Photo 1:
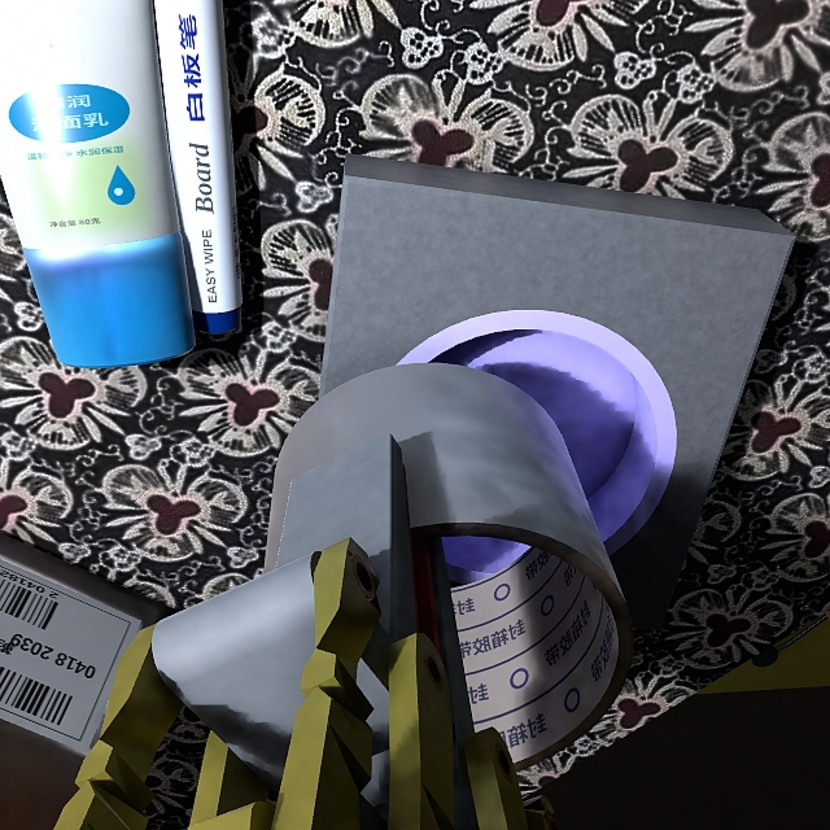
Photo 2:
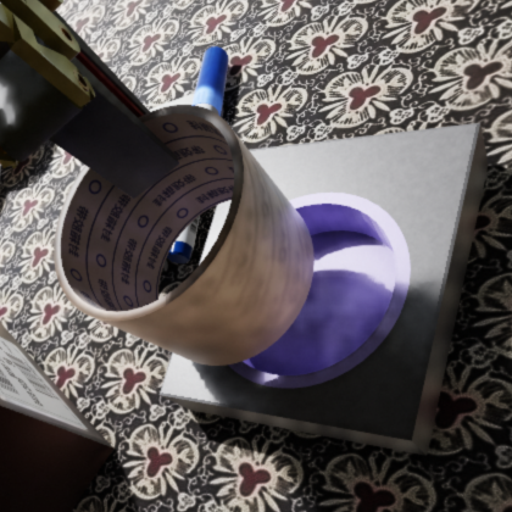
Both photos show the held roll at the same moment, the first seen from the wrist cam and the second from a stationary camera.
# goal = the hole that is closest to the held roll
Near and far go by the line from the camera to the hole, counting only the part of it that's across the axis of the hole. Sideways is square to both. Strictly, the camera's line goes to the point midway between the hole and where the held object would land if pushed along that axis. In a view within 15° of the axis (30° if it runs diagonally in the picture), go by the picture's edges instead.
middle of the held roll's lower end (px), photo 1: (424, 491)
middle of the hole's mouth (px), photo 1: (516, 460)
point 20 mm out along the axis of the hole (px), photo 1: (528, 499)
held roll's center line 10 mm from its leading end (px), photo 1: (427, 514)
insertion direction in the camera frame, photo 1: [-0.05, -0.46, 0.89]
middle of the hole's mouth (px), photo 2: (299, 287)
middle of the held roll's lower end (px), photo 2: (227, 276)
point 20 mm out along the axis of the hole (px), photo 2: (280, 265)
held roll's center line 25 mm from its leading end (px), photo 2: (196, 253)
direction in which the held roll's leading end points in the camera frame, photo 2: [0.51, 0.21, 0.83]
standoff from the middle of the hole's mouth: 0.0153 m
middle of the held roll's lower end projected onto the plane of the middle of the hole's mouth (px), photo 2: (243, 292)
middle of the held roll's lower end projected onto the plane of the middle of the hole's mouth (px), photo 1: (420, 461)
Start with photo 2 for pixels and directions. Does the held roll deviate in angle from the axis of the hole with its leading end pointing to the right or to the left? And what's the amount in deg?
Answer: right, 3°
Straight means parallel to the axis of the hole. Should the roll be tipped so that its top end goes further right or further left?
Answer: right
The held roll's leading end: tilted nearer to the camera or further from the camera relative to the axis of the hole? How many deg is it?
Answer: further, 4°
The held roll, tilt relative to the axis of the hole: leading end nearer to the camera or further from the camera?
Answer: further
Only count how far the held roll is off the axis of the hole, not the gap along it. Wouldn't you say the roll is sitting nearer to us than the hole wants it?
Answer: No
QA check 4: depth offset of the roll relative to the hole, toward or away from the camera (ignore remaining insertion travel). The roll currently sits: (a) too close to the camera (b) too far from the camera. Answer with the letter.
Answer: b
